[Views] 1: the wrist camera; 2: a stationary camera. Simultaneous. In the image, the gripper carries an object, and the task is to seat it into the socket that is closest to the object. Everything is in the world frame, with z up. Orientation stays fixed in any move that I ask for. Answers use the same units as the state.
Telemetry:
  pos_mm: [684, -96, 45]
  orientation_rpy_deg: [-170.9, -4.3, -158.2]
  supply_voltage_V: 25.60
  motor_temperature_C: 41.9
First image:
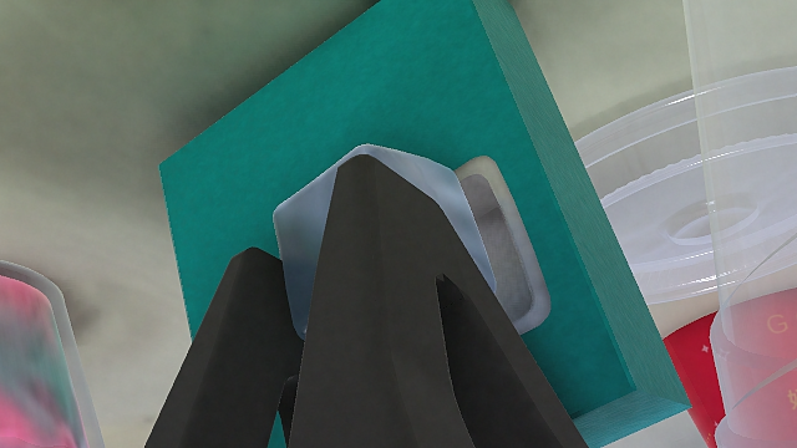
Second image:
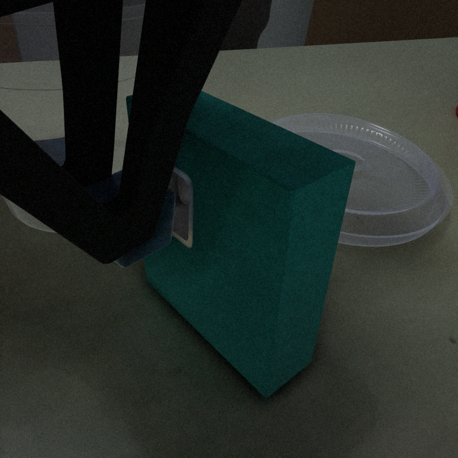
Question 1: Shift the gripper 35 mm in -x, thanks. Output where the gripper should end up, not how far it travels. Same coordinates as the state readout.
[649, -96, 45]
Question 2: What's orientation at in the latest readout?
[-170.9, -4.3, -158.2]
